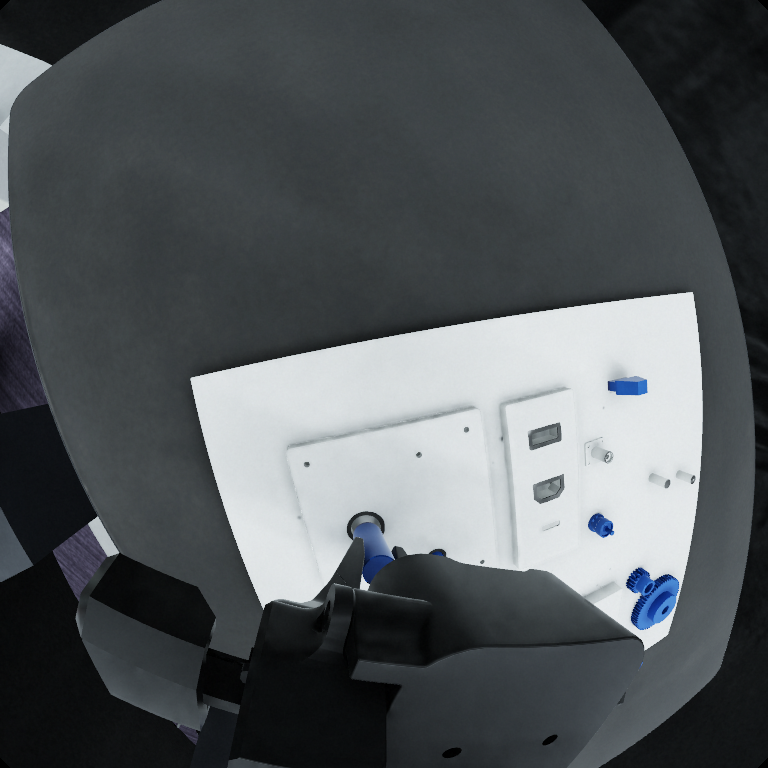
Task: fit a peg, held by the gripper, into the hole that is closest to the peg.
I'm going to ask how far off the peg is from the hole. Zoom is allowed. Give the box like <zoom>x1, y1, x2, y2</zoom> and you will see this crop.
<zoom>300, 500, 420, 620</zoom>
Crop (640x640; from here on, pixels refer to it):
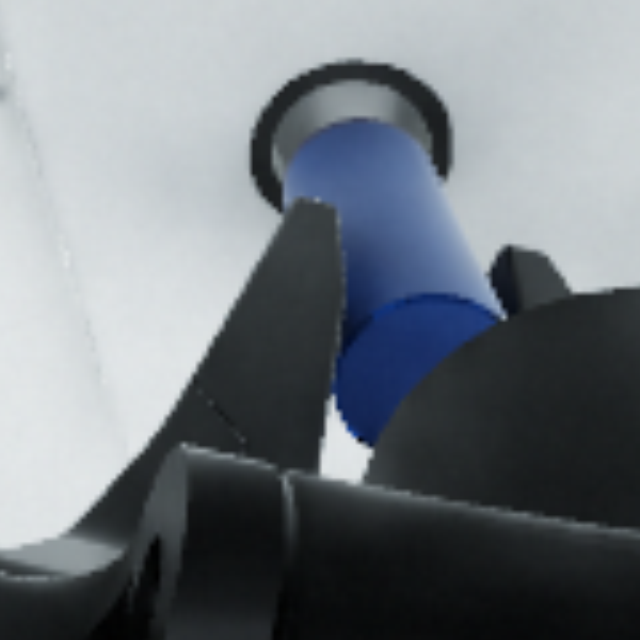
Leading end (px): [358, 187]
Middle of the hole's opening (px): [351, 152]
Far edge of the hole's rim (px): [364, 219]
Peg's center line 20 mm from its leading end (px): [383, 253]
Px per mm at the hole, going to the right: 9.3
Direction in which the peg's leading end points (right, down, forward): [-0.16, 0.07, 0.98]
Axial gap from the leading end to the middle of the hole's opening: 4.0 mm
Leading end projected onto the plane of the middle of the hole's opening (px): [355, 170]
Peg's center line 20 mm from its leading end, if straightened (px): [376, 280]
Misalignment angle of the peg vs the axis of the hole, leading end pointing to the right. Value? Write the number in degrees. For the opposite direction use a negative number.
-3
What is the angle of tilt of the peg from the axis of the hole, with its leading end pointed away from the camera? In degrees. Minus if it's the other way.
8
